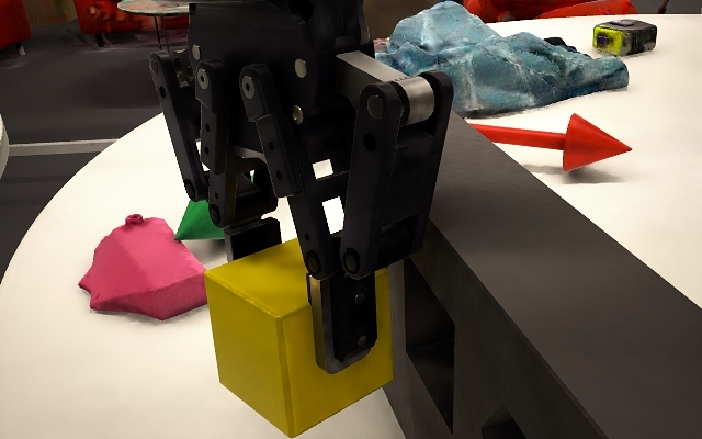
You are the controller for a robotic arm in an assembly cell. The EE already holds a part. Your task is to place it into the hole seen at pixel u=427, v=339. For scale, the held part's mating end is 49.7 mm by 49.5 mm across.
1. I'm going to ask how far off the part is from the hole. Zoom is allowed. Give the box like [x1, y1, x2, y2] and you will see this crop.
[110, 69, 480, 439]
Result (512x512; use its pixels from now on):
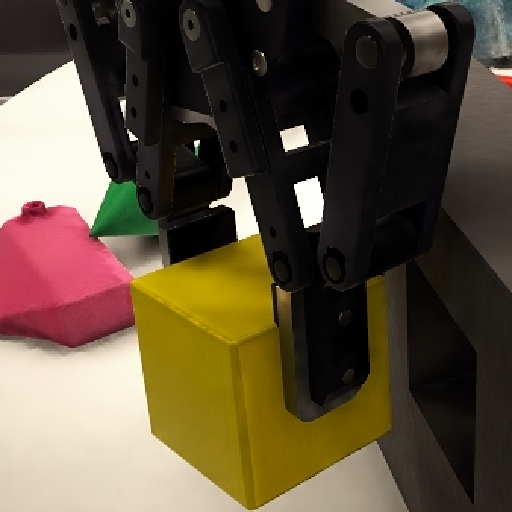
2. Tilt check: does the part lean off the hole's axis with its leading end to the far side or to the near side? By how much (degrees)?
23° to the far side
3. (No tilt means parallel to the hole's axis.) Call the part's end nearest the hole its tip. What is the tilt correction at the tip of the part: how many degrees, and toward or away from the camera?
23° toward the camera
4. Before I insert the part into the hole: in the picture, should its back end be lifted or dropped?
Lifted
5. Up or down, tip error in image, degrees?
Up 12°
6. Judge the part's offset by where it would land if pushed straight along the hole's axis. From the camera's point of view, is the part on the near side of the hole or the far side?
The far side.
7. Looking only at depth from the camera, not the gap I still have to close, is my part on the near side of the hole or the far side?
It's on the far side.
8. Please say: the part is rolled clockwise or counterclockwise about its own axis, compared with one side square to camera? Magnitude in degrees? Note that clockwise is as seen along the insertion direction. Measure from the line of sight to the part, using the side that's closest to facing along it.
35° clockwise
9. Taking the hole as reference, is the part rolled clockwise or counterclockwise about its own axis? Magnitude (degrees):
6° counterclockwise
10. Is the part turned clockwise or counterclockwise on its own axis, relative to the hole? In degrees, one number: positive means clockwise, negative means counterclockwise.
-6
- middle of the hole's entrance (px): (438, 373)
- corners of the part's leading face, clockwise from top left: (275, 225), (389, 274), (395, 433), (287, 368)
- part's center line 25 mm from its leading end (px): (264, 358)
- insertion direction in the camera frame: [0.96, -0.18, 0.21]
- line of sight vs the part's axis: 57°
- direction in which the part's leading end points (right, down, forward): [0.76, -0.28, 0.59]
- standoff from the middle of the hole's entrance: 22 mm
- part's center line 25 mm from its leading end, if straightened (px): (249, 344)
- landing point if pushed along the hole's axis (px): (404, 311)
